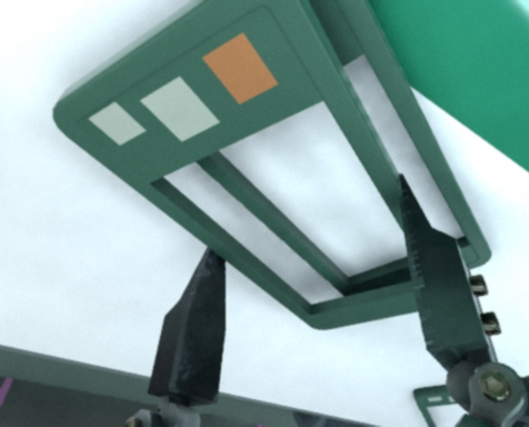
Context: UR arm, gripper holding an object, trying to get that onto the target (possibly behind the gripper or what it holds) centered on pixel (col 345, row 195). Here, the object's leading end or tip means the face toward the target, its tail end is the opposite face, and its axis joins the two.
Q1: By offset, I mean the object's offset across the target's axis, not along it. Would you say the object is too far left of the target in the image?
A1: Yes
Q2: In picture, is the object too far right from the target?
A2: No
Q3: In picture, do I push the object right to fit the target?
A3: Yes
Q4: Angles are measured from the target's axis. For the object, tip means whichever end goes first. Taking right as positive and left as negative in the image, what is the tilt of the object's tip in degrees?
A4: 2°
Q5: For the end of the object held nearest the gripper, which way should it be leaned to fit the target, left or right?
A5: right
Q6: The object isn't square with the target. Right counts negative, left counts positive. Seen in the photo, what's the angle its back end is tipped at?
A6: 2°
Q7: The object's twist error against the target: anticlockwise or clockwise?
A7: The twist error is clockwise.
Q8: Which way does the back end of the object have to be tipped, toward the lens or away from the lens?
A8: Toward the lens
